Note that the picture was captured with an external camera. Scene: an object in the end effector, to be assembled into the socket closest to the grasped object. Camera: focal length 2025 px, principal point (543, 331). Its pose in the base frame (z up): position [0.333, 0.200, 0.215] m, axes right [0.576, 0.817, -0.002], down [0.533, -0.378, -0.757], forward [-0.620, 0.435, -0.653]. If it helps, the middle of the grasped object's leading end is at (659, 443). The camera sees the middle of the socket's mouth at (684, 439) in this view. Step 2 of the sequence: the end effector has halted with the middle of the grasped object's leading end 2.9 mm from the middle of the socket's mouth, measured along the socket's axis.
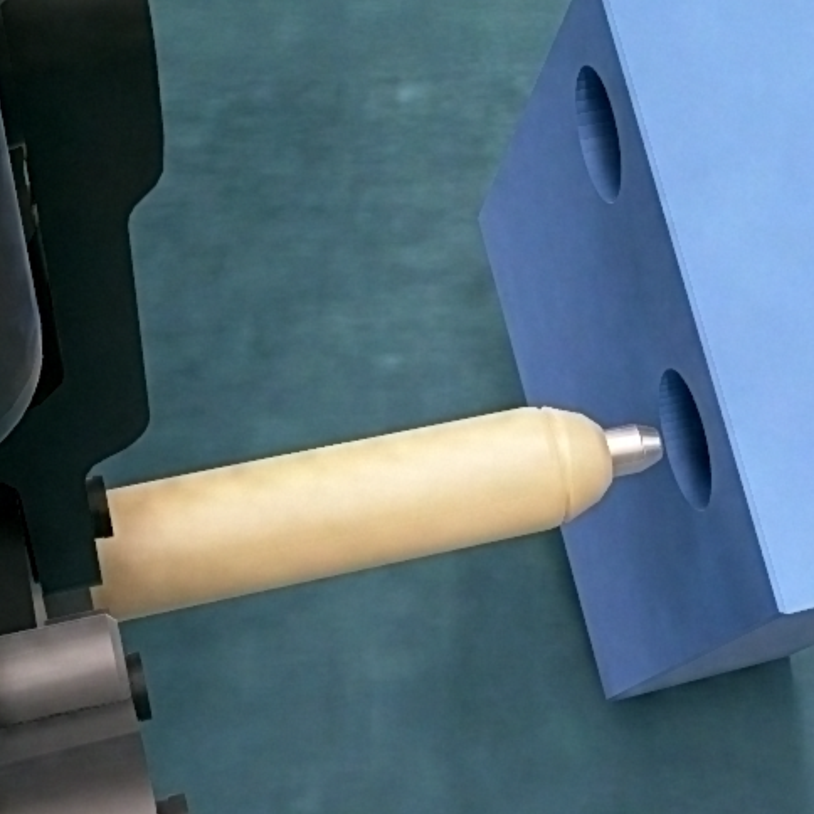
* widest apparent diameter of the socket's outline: 146 px
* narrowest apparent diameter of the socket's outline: 42 px
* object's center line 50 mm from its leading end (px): (181, 541)
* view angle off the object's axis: 74 degrees
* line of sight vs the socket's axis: 73 degrees
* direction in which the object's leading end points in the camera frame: [0.95, -0.18, 0.24]
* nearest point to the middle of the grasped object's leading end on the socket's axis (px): (658, 445)
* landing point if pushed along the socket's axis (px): (685, 437)
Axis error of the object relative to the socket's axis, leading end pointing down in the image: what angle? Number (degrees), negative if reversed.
1
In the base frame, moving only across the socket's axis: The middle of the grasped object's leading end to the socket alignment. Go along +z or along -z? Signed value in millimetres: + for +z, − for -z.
-0.5
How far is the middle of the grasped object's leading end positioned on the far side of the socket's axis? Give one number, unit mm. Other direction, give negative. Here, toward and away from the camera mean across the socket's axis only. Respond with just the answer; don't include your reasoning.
-0.5
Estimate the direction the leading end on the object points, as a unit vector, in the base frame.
[0.31, 0.95, -0.02]
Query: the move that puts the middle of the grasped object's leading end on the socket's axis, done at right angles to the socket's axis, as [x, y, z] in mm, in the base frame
[-0.1, 0.0, -0.5]
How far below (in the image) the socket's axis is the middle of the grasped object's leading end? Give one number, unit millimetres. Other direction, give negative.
-0.3
